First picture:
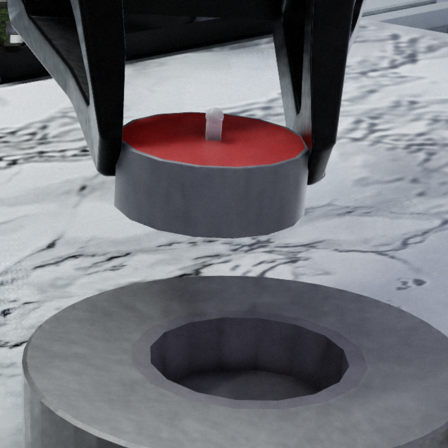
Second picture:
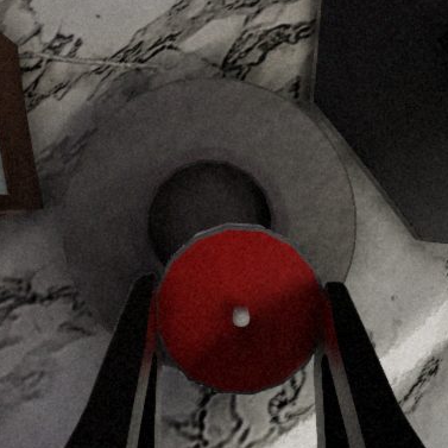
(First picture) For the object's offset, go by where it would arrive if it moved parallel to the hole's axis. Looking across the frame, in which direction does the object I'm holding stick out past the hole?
To the left.
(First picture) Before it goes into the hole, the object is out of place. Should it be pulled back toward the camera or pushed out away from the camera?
Pulled back
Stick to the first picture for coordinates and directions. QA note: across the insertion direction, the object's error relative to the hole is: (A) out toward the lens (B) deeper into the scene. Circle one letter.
B
